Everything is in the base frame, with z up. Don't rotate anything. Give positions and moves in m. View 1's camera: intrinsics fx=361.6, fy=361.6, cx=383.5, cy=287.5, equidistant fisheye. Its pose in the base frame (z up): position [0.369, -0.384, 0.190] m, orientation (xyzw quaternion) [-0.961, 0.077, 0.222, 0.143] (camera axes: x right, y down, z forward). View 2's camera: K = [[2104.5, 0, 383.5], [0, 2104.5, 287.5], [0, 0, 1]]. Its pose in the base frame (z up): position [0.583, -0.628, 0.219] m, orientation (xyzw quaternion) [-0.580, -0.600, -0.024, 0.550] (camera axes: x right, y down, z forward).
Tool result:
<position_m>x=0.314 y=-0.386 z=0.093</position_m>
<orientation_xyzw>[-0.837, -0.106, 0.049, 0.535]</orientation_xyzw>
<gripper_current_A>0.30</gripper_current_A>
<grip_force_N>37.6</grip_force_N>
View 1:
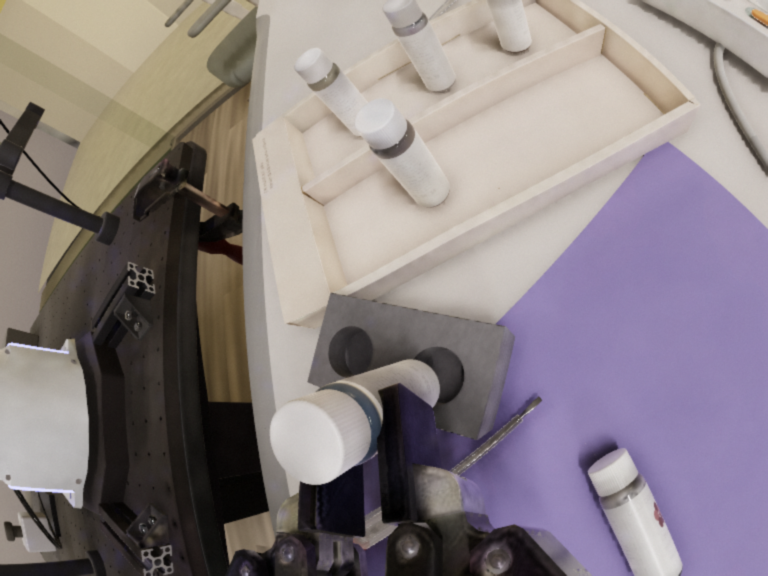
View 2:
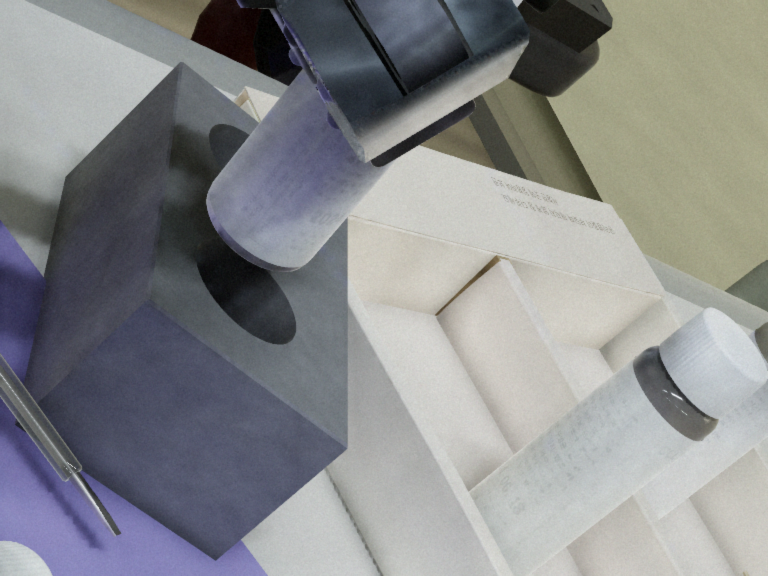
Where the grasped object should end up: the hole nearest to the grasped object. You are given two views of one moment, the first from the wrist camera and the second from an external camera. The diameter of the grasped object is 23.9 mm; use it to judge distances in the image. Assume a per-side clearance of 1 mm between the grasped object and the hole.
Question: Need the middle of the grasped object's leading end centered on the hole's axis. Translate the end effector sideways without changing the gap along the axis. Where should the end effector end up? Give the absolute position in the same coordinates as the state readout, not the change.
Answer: x=0.321 y=-0.382 z=0.093
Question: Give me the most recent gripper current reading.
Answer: 0.30 A
